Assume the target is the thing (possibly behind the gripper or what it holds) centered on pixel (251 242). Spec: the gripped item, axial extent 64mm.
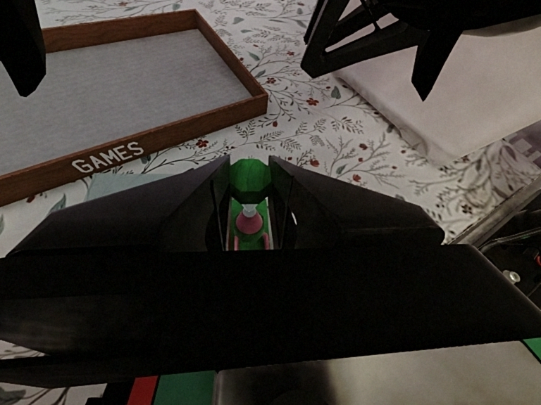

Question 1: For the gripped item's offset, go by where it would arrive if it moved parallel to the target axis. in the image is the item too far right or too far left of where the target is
too far left
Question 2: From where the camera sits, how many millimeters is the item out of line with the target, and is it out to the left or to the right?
3.0 mm, to the left
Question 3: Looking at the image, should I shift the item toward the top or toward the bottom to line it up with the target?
Shift it toward the bottom of the image.
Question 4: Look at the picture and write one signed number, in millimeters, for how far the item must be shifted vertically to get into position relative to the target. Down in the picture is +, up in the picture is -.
+2.3 mm
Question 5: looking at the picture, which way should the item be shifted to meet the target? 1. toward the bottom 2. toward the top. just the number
1
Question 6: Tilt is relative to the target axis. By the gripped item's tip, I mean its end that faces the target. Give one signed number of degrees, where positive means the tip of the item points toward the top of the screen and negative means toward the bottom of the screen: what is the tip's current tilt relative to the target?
-8.2
